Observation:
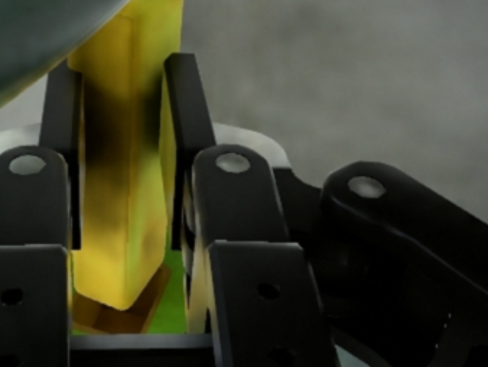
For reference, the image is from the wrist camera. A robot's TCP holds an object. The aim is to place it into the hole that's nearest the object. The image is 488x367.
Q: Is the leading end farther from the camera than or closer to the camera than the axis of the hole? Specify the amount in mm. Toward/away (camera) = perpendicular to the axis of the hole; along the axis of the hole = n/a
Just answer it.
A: Farther, 3.0 mm
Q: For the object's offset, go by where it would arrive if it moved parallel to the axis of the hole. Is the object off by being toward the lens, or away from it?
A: Away from the lens, 3.0 mm.
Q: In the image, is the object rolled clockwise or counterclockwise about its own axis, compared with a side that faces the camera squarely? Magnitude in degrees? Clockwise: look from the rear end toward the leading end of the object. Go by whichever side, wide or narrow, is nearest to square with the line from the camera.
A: Clockwise, 27°
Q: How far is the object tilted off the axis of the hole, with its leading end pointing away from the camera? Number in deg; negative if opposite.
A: -2
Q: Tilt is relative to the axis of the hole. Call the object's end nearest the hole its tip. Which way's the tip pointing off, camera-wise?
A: Toward the camera.
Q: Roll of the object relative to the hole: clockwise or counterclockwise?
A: Clockwise
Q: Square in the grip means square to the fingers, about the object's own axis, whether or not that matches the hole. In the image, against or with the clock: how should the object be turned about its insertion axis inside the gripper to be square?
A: against the clock
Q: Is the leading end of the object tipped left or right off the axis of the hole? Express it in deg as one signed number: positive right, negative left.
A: 0
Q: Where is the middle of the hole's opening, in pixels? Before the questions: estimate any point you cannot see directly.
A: (118, 293)
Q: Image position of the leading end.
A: (119, 277)
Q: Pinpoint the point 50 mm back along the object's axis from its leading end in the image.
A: (124, 100)
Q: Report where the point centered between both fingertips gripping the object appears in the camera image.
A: (122, 95)
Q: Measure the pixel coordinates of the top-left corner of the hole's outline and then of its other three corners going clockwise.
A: (103, 252), (168, 269), (136, 341), (64, 320)
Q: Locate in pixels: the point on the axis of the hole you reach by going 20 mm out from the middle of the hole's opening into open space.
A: (120, 232)
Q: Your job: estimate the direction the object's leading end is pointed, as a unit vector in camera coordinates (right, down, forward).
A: [-0.03, 0.83, 0.55]
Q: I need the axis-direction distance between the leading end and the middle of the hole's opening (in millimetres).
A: 2.7 mm
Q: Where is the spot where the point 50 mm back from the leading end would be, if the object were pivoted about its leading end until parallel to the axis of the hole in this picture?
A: (124, 104)
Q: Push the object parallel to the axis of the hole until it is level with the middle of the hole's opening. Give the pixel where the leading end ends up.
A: (119, 285)
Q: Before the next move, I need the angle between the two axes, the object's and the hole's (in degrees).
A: 2°
